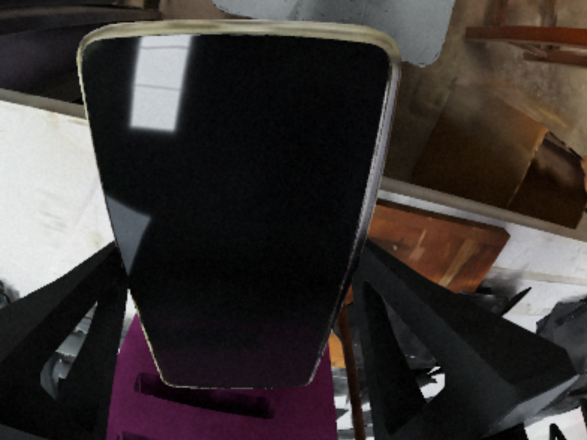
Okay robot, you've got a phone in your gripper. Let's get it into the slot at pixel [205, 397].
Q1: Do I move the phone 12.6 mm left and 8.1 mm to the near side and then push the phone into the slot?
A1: No. Tilt the phone's back end 10 degrees right and 8 degrees to the far side, pivoting on its leading end. Roll it 6 degrees clockwise, as seen from its back end. Then make that move, and slide it straight in.

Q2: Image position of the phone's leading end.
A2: (237, 380)

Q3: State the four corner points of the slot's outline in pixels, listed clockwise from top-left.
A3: (139, 370), (275, 398), (274, 419), (132, 390)

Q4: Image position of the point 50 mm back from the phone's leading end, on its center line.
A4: (238, 330)

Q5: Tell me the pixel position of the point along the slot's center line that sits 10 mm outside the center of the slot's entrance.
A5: (208, 389)

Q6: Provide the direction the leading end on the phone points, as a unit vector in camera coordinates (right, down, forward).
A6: [-0.02, 0.86, 0.51]

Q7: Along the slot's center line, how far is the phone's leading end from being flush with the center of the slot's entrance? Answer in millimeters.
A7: 16.7 mm

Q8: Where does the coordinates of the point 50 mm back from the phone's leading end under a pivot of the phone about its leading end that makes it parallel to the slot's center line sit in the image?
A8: (261, 323)

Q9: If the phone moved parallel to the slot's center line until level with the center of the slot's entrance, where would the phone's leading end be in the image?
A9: (231, 393)
